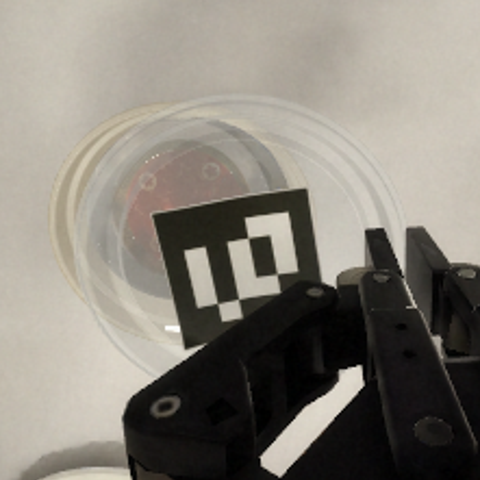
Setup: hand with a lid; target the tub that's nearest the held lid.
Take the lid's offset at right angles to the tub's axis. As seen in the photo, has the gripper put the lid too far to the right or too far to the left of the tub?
It has put it too far to the right.
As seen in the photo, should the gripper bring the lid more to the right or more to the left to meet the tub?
It should bring it more to the left.
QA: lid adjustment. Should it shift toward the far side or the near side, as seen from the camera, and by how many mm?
Far side, 11.7 mm
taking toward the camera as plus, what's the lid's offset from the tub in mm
+11.7 mm
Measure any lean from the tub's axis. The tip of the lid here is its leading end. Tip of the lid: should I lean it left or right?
Left.
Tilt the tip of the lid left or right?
Left
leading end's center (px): (245, 255)
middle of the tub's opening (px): (186, 235)
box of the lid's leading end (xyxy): [105, 117, 383, 373]
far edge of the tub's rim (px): (161, 339)
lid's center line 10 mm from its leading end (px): (242, 267)
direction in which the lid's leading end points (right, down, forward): [-0.03, -0.27, 0.96]
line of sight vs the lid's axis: 25 degrees
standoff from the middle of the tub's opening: 29.8 mm
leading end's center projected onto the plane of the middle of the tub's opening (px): (249, 225)
